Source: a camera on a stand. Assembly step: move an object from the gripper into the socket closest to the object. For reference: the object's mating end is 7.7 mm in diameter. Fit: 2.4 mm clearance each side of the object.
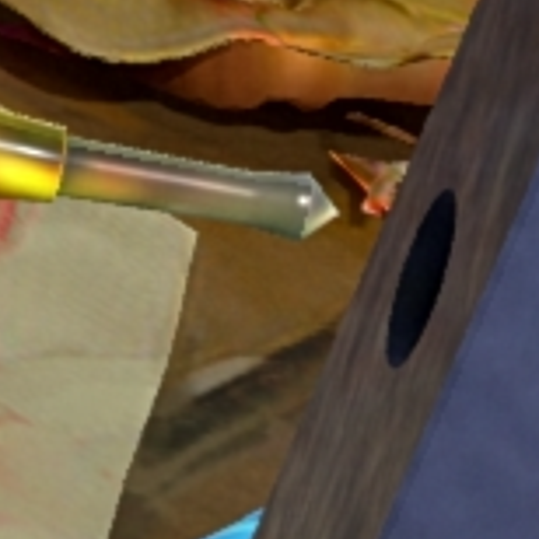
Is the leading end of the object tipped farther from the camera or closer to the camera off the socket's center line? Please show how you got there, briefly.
Leading end at (338, 214)
10 mm back along its center line: (188, 187)
If it were straight, that would be at (194, 168)
The difference has a component of 2.3 px farther from the camera
At about 2.73 px/mm, that's 2.3 / 2.73 = 0.8 mm
Its tail end leans asin(0.8 / 10) = 5° that way, so its leading end points closer to the camera
So: closer
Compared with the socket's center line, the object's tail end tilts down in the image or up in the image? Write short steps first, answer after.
Leading end at (338, 214)
10 mm back along its center line: (188, 187)
If it were straight, that would be at (194, 168)
The difference has a component of 20.9 px down in the image
At about 15.45 px/mm, that's 20.9 / 15.45 = 1.4 mm
Its tail end leans asin(1.4 / 10) = 8° that way, so its leading end points up in the image
So: down
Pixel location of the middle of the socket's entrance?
(421, 278)
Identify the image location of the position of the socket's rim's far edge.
(401, 272)
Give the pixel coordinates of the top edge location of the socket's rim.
(450, 187)
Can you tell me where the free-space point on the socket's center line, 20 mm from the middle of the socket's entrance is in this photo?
(134, 187)
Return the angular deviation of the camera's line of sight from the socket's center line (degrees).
77 deg
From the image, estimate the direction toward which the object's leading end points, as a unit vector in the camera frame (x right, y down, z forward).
[0.97, 0.18, 0.18]
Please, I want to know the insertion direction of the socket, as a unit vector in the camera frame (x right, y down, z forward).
[0.91, 0.31, 0.26]
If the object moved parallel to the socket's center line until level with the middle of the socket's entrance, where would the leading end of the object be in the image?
(437, 245)
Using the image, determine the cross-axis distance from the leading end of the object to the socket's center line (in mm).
2.8 mm
